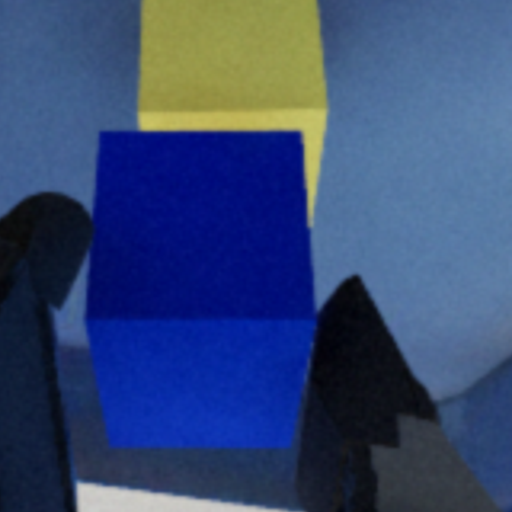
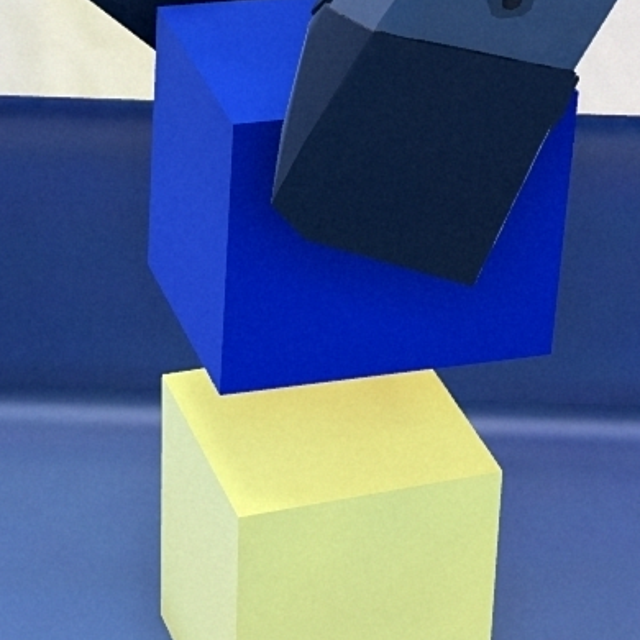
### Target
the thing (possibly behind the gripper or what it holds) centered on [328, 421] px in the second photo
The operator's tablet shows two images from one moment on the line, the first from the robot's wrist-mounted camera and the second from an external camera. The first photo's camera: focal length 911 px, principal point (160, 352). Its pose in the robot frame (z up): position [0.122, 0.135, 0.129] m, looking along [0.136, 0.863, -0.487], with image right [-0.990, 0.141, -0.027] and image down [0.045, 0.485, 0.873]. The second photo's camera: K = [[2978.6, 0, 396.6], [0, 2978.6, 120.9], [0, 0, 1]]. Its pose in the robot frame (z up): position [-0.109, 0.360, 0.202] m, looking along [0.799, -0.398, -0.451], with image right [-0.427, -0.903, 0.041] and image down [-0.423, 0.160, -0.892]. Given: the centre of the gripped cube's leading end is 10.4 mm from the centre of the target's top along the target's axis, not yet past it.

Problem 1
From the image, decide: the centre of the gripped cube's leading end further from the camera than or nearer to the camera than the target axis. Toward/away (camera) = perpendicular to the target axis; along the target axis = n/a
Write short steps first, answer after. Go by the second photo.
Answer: The second photo: leading end at (345, 308), target at (328, 421)
The first photo: leading end at (200, 215), target at (231, 175)
Let g be the gap along the axis, d the offset away from the second photo's camera, and s the offset to the right in the second photo
s ≈ 1.4 mm
In the second photo it looks 11.8 mm out along the axis: 0.84 g + 0.54 d = 11.8
In the first photo it looks -4.7 mm across the axis (right is positive): -0.93 d + 0.37 s = -4.7
Solving: g = 10.4 mm, d = 5.6 mm
So: further

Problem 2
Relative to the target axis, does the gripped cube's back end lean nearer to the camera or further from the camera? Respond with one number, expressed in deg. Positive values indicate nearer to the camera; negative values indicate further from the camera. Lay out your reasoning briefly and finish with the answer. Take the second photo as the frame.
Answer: If it were straight, the gripped cube would be seen about 60° from end-on
It's seen about 60° from end-on
Its back end leans 60 - 60 = 0°
So: 0

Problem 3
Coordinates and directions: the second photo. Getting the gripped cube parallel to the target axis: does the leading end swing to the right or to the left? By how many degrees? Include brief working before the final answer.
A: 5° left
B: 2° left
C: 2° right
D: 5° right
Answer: Leading end at (345, 308)
10 mm back along its center line: (351, 224)
If it were straight, that would be at (349, 224)
The difference has a component of 2.7 px to the right
At about 9.72 px/mm, that's 2.7 / 9.72 = 0.3 mm
Its back end leans asin(0.3 / 10) = 2° that way, so its leading end points to the left
So: C
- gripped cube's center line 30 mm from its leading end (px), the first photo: (199, 391)
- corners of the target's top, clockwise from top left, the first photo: (137, 112), (329, 109), (311, 229), (149, 230)
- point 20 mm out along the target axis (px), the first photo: (232, 281)
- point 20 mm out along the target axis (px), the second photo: (334, 254)
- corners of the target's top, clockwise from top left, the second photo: (159, 374), (409, 335), (504, 470), (237, 516)
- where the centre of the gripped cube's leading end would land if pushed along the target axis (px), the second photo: (342, 392)
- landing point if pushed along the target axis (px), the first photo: (200, 162)

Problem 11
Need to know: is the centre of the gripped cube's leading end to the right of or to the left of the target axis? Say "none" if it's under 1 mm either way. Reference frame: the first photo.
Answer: left

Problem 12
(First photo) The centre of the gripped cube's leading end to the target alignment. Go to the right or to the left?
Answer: right
